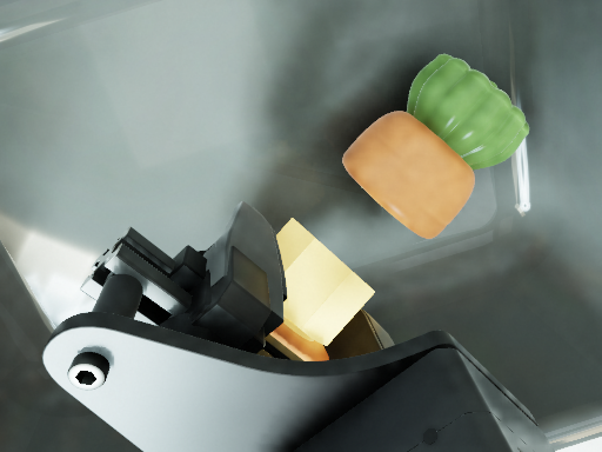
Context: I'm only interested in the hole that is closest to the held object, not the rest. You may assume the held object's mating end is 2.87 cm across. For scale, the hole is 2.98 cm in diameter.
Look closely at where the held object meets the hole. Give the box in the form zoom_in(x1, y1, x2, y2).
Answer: zoom_in(240, 90, 480, 330)
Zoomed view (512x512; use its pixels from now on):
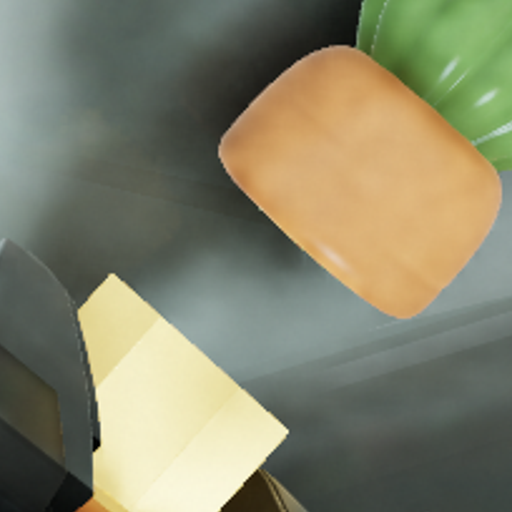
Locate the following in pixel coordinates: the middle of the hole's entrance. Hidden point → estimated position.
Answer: (307, 237)
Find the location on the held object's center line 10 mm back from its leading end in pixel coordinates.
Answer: (147, 410)
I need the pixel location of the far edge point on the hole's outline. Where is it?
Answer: (313, 230)
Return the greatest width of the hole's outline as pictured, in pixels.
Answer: 219
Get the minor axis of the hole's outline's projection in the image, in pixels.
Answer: 20
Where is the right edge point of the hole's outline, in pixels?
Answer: (391, 311)
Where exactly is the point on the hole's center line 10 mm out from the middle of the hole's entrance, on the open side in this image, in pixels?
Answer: (259, 289)
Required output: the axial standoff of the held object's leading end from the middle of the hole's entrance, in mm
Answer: 18
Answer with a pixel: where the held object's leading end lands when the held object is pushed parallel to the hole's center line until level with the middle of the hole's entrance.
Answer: (296, 245)
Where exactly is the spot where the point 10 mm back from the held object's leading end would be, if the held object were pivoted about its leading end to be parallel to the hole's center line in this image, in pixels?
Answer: (149, 406)
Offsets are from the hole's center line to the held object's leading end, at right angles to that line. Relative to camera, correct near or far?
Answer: Far
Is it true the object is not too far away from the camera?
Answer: Yes
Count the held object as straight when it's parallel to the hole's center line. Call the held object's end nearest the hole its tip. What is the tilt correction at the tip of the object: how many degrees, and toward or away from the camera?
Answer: 14° toward the camera
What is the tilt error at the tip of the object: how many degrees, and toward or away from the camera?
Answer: 14° away from the camera
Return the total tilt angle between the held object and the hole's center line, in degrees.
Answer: 14
